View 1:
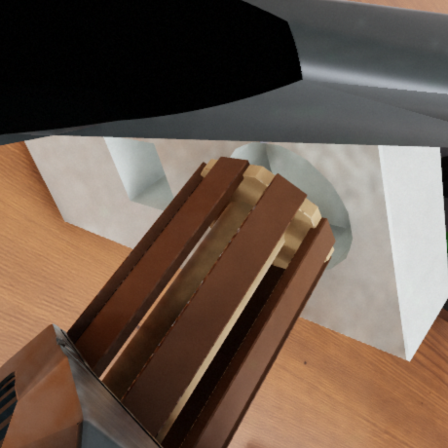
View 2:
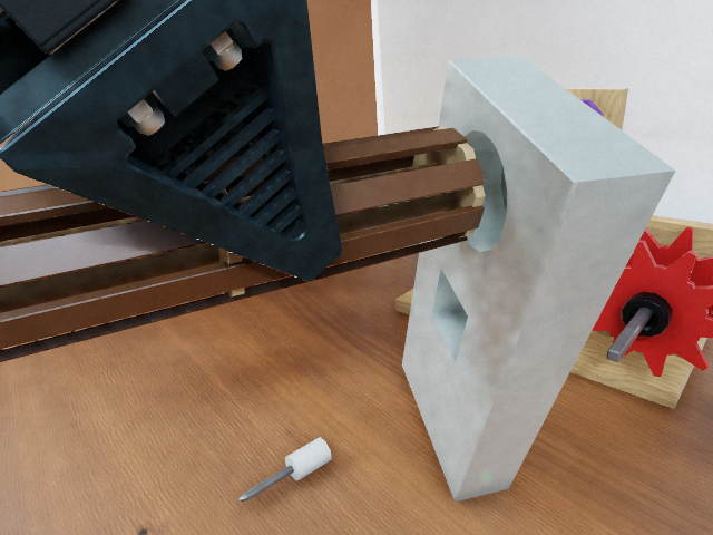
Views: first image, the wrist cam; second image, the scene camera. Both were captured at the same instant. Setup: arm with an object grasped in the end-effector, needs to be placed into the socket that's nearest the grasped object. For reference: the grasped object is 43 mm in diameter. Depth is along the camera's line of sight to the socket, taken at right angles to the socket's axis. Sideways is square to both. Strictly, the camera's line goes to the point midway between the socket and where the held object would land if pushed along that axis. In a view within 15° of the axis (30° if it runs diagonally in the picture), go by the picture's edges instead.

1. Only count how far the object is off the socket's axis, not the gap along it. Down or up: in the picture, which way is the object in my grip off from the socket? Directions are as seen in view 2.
up
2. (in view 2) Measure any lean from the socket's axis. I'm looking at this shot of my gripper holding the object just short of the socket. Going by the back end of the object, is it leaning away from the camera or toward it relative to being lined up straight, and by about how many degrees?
Toward the camera, 12°
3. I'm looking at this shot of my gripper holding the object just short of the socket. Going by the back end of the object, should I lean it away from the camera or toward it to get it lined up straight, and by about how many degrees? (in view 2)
Away from the camera, 12°
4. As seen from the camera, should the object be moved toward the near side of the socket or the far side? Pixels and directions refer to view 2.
near
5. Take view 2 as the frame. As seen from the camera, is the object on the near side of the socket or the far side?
far
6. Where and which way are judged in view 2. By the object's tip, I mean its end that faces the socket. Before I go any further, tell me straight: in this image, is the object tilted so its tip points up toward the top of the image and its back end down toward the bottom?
Yes
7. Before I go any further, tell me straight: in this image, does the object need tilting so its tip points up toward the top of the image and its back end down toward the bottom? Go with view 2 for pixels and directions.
No
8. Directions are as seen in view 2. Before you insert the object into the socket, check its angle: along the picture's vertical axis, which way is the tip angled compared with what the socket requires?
Up
